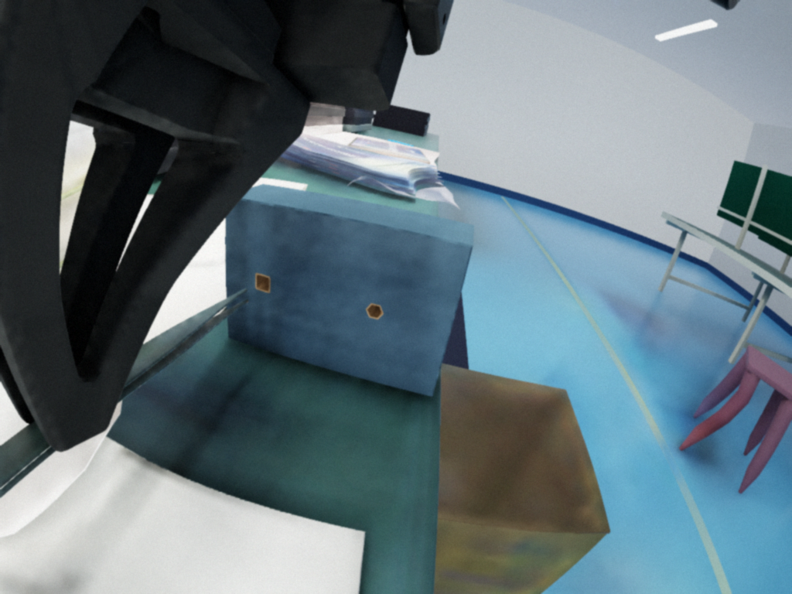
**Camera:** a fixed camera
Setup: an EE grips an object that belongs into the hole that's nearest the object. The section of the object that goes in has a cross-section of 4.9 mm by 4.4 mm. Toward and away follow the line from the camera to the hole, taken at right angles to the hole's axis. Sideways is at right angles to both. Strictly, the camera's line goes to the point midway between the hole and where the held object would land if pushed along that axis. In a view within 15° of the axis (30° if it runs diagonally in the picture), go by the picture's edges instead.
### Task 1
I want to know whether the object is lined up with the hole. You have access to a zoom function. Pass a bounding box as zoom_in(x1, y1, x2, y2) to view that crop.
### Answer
zoom_in(190, 250, 290, 350)
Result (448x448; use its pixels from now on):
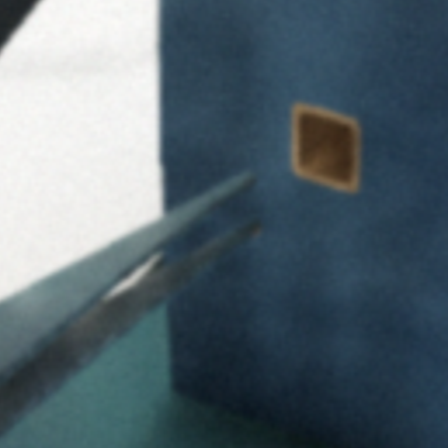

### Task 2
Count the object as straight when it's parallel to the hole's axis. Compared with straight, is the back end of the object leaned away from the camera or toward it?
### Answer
Toward the camera

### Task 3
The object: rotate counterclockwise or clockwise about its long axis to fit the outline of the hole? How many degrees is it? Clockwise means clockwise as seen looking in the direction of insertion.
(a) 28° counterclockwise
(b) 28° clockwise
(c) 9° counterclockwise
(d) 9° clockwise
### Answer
d

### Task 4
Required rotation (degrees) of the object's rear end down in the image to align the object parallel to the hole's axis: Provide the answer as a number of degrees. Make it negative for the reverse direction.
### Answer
4

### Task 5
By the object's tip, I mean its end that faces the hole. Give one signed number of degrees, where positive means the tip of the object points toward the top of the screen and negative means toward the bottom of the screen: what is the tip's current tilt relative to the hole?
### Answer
-4

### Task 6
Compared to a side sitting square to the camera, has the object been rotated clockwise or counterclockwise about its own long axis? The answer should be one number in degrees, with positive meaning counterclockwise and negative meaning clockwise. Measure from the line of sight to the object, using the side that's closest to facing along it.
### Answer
-31

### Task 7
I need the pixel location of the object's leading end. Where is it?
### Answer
(254, 200)

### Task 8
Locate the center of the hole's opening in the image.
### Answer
(325, 148)

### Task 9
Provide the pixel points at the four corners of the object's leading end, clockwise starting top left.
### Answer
(245, 170), (257, 171), (263, 230), (251, 229)

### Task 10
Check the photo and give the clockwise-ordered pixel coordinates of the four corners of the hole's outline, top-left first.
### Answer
(299, 110), (353, 123), (352, 185), (298, 171)

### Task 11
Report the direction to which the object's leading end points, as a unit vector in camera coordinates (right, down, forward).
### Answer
[0.19, -0.32, 0.93]

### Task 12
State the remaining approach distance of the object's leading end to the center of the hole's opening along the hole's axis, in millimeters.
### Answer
10.7 mm

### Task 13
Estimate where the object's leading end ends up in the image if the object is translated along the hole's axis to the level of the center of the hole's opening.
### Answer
(321, 149)

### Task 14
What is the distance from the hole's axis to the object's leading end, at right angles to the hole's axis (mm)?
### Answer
0.5 mm
